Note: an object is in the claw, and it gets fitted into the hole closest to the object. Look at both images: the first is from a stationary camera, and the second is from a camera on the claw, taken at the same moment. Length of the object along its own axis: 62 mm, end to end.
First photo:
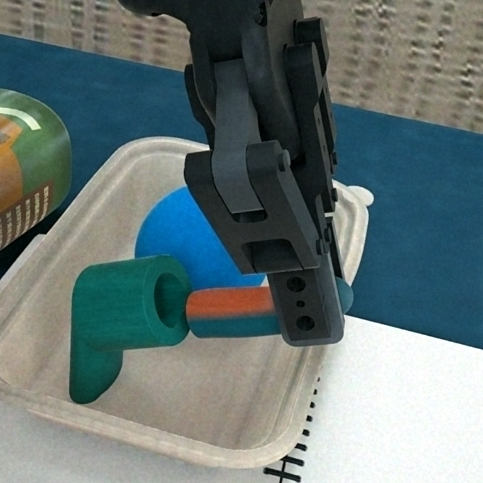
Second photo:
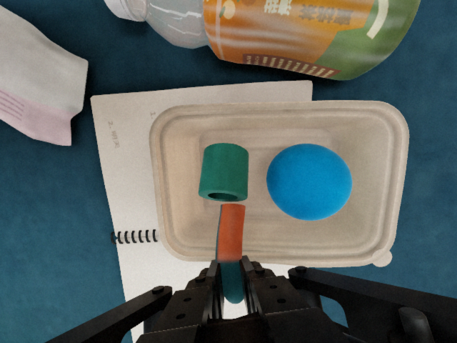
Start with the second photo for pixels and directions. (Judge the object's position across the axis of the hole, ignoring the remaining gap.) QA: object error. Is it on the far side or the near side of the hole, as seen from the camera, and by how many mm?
Far side, 12.8 mm
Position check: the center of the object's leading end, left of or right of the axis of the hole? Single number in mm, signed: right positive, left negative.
8.0
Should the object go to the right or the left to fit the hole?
It should go to the left.
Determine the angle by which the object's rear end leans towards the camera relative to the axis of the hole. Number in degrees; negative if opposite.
-1
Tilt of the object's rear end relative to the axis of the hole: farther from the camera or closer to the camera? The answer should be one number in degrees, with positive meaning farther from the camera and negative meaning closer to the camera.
1
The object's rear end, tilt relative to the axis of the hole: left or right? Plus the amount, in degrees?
1 degree right
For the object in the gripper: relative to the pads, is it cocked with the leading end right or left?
right
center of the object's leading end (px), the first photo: (198, 314)
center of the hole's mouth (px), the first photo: (170, 299)
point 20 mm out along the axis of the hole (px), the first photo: (216, 294)
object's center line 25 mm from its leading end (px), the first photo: (256, 309)
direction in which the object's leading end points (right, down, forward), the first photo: [-0.89, 0.12, 0.45]
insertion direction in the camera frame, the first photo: [-0.87, 0.13, 0.47]
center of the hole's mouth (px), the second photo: (222, 196)
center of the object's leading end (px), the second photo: (233, 205)
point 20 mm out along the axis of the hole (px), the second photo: (220, 226)
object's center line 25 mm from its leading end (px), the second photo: (231, 240)
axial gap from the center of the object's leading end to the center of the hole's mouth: 3.3 mm
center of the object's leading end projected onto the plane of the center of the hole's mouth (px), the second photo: (233, 201)
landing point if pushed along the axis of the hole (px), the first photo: (191, 315)
